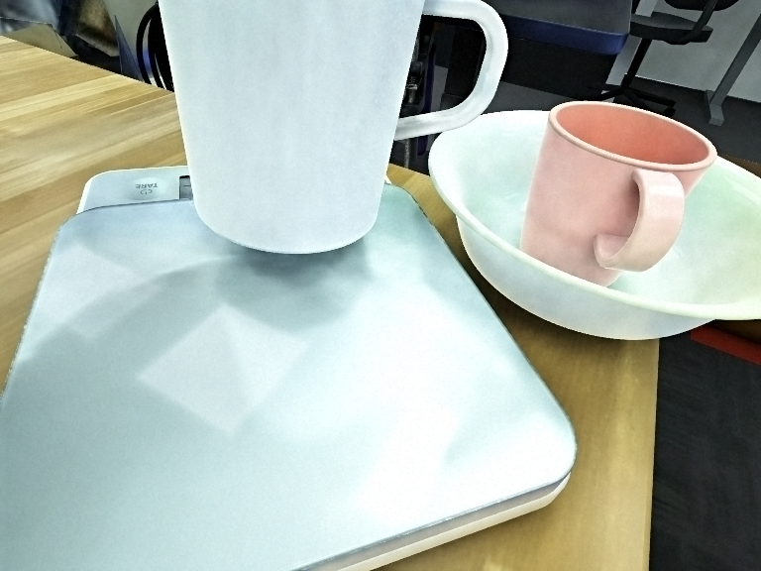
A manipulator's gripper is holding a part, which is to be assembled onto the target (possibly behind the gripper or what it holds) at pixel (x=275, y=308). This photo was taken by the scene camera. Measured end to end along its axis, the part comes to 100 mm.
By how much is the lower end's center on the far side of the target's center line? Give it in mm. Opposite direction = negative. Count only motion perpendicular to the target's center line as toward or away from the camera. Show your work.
Lower end at (290, 205), target at (275, 308)
Gap along the axis ≈ 15.7 mm
Pushed straight on, it lands at (292, 239)
Its miss has a component of 67.3 px further from the camera
Scale that way ≈ 1.78 px/mm
Offset = 67.3 / 1.78 = 37.8 mm
Final answer: 37.8

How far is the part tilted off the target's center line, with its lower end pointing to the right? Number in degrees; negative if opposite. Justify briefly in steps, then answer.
Lower end at (290, 205)
50 mm back along its center line: (293, 59)
If it were straight, that would be at (280, 60)
The difference has a component of 13.8 px to the right
At about 3.4 px/mm, that's 13.8 / 3.4 = 4.1 mm
Its rear end leans asin(4.1 / 50) = 5° that way, so its lower end points to the left
Final answer: -5

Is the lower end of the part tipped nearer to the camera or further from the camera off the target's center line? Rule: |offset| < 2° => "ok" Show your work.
Lower end at (290, 205)
50 mm back along its center line: (293, 59)
If it were straight, that would be at (280, 60)
The difference has a component of 2.4 px further from the camera
At about 1.02 px/mm, that's 2.4 / 1.02 = 2.4 mm
Its rear end leans asin(2.4 / 50) = 3° that way, so its lower end points nearer to the camera
Final answer: nearer

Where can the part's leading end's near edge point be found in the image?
(296, 256)

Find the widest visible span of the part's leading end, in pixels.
180

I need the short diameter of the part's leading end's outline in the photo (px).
88

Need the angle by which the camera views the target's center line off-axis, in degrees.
45

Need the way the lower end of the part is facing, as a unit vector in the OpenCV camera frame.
[-0.15, 0.77, 0.62]

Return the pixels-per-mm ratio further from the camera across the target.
2.1
